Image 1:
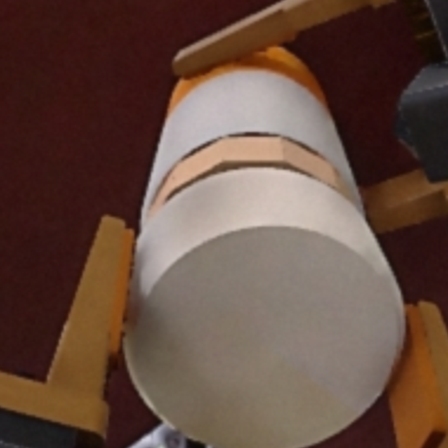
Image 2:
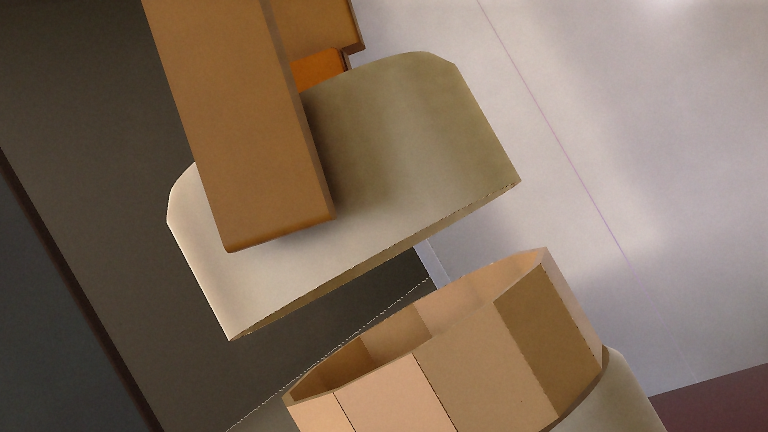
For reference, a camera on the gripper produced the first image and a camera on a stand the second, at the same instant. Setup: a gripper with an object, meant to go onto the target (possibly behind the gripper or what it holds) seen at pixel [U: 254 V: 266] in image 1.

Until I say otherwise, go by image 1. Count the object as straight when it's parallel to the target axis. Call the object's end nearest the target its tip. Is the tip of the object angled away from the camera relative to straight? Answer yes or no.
no
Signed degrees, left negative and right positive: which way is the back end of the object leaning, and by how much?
+4°
